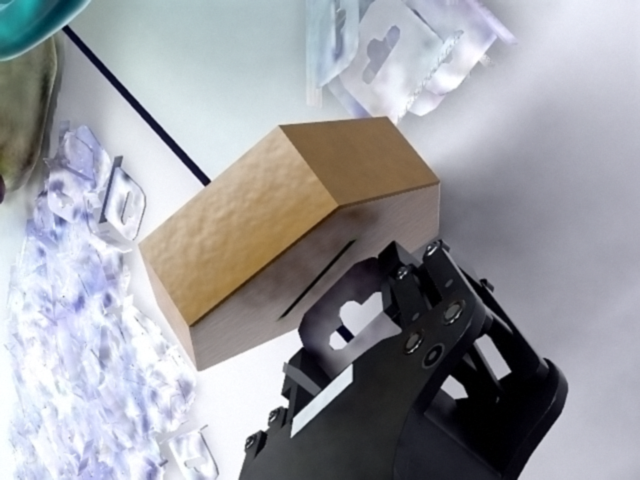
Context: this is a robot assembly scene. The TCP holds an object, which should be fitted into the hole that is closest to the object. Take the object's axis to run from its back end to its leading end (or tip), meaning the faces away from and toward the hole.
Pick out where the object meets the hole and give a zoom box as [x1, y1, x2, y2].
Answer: [270, 150, 470, 350]
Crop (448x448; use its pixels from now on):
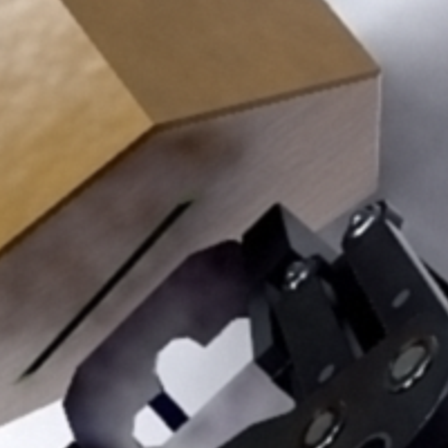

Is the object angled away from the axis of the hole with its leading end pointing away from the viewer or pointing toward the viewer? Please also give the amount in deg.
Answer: 3 degrees toward

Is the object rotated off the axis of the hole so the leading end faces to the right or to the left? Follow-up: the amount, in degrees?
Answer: 6 degrees left

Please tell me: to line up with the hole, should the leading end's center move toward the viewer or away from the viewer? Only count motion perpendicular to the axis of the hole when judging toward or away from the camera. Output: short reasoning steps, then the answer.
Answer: Leading end at [133, 311], hole at [101, 294]
Gap along the axis ≈ 2.9 mm
Pushed straight in, it lands at [122, 295]
Its miss has a component of 12.8 px away from the viewer
Scale that way ≈ 1.66 px/mm
Offset = 12.8 / 1.66 = 7.7 mm
So: Toward

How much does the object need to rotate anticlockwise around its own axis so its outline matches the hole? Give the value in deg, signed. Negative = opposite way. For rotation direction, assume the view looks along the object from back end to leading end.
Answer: 20

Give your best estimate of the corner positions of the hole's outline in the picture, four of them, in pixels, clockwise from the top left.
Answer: [177, 204], [194, 199], [35, 371], [18, 378]

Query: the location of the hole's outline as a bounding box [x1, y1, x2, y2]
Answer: [18, 199, 194, 378]

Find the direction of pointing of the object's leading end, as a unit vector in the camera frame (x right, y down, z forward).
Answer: [-0.65, -0.72, 0.23]

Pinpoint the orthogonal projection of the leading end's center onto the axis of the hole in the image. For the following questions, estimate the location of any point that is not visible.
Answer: [113, 311]
